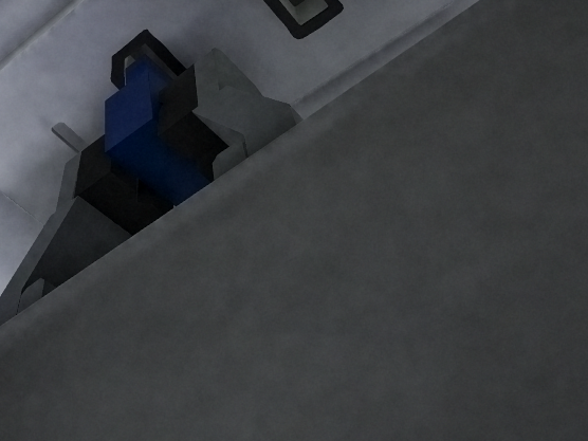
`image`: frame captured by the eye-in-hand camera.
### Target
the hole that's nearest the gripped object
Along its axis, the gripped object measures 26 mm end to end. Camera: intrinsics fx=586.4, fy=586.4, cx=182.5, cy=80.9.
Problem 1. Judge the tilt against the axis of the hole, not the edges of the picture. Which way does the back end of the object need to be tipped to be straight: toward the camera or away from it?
The back end needs to be tipped toward the camera.
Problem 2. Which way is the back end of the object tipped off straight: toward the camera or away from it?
The back end is tipped away from the camera.
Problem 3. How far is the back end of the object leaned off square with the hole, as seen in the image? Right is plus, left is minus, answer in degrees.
8.6°
